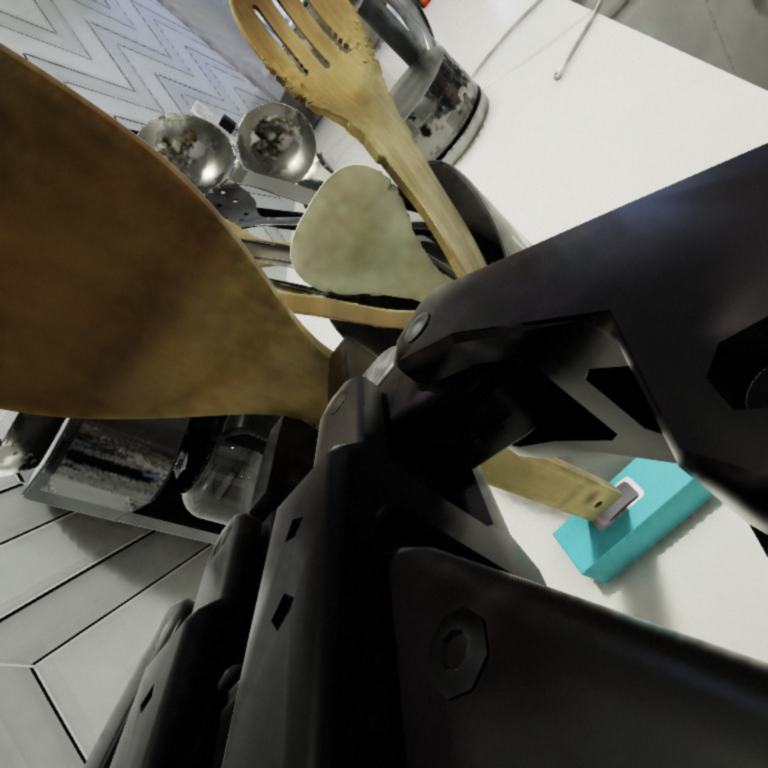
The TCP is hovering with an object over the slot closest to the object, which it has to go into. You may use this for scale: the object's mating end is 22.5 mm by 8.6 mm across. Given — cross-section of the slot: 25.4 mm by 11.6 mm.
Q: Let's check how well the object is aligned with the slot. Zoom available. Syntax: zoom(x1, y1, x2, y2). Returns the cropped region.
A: zoom(510, 410, 700, 600)
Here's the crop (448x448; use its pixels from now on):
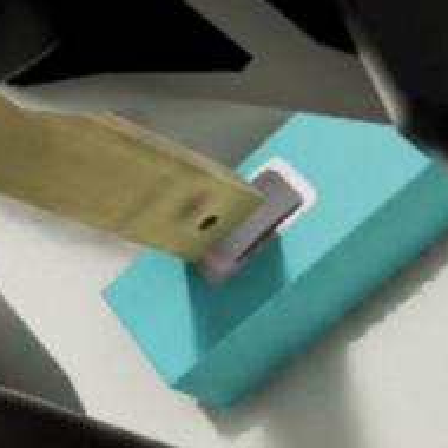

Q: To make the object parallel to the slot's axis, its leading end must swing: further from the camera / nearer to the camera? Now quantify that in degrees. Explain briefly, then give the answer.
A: Leading end at (220, 219)
50 mm back along its center line: (119, 176)
If it were straight, that would be at (103, 153)
The difference has a component of 23.6 px nearer to the camera
At about 4.55 px/mm, that's 23.6 / 4.55 = 5.2 mm
Its rear end leans asin(5.2 / 50) = 6° that way, so its leading end points further from the camera
Final answer: Nearer, 6 degrees

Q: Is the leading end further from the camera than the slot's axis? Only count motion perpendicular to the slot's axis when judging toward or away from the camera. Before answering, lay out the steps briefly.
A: Leading end at (220, 219), slot at (244, 219)
Gap along the axis ≈ 1.3 mm
Pushed straight in, it lands at (223, 221)
Its miss has a component of 17.6 px further from the camera
Scale that way ≈ 4.49 px/mm
Offset = 17.6 / 4.49 = 3.9 mm
Final answer: Yes

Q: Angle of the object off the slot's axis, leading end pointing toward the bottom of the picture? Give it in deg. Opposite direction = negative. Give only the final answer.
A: -3

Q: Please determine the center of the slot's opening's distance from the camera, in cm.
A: 27.5 cm

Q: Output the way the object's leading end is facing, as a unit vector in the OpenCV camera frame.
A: [0.71, 0.34, 0.62]

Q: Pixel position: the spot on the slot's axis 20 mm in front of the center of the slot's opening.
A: (201, 194)
